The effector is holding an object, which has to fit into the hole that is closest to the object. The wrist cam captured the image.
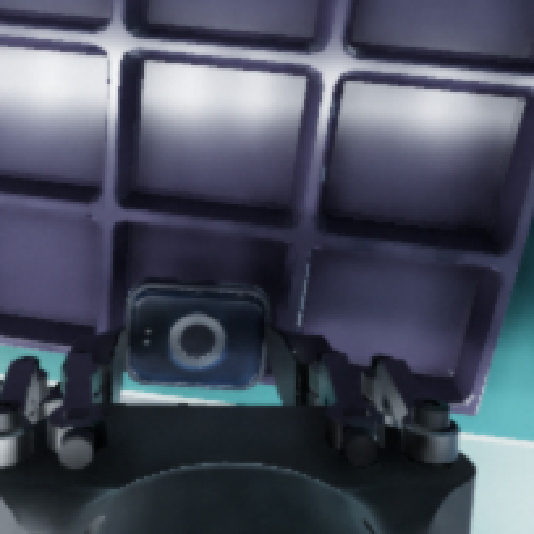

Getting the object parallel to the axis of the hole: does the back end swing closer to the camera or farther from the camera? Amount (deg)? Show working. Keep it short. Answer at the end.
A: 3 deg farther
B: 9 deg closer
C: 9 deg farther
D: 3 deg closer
Leading end at (196, 330)
10 mm back along its center line: (197, 340)
If it were straight, that would be at (192, 342)
The difference has a component of 3.7 px closer to the camera
At about 2.53 px/mm, that's 3.7 / 2.53 = 1.5 mm
Its back end leans asin(1.5 / 10) = 9° that way, so its leading end points farther from the camera
So: C

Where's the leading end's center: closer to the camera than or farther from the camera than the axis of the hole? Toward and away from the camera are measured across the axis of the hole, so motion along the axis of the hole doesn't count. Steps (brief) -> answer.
Leading end at (196, 330), hole at (197, 301)
Gap along the axis ≈ 9.7 mm
Pushed straight in, it lands at (199, 319)
Its miss has a component of 16.6 px farther from the camera
Scale that way ≈ 2.4 px/mm
Offset = 16.6 / 2.4 = 6.9 mm
So: Farther

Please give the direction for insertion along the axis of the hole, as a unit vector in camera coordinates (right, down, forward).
[0.14, -0.32, 0.94]
